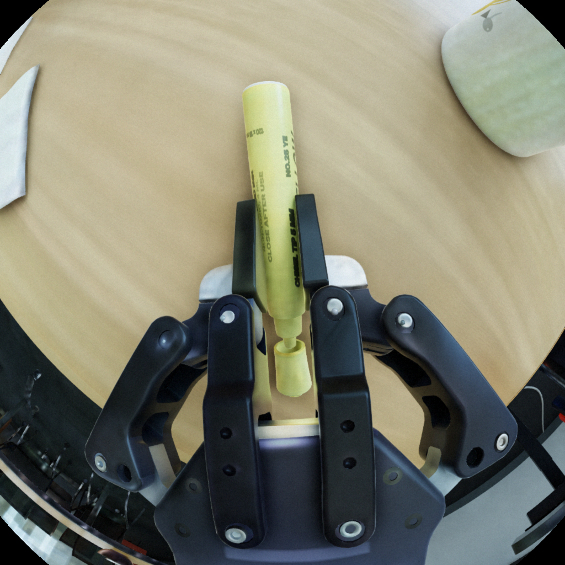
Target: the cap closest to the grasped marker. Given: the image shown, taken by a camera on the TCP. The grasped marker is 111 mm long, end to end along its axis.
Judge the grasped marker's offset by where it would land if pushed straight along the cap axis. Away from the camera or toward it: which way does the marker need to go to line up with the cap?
away
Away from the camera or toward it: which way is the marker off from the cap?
toward
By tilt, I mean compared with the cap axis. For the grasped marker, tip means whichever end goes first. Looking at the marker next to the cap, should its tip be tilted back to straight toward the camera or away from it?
Its tip should be tilted back toward the camera.
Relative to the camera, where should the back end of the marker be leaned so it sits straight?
Away from the camera
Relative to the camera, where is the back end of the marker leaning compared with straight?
Toward the camera
